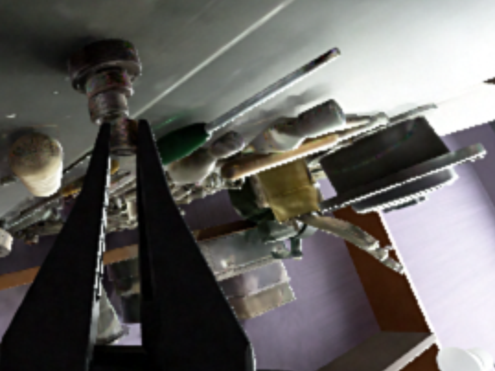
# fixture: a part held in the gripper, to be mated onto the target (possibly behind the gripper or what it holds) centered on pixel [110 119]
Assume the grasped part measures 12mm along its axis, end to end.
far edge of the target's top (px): x=112, y=125
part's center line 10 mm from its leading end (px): x=124, y=147
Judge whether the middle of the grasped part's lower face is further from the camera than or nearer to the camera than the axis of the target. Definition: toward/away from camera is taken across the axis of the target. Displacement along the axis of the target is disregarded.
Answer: nearer
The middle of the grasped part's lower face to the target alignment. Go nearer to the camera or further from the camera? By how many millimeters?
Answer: further, 8.5 mm
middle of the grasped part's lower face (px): x=124, y=122
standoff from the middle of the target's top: 5.5 mm
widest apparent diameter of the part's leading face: 30 px
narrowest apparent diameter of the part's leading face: 9 px
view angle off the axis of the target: 70°
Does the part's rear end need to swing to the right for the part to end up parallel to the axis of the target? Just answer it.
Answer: yes
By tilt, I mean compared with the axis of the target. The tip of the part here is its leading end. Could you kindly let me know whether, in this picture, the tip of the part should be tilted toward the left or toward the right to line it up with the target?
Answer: The tip should be tilted toward the left.
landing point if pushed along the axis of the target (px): x=121, y=109
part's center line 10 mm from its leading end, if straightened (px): x=130, y=146
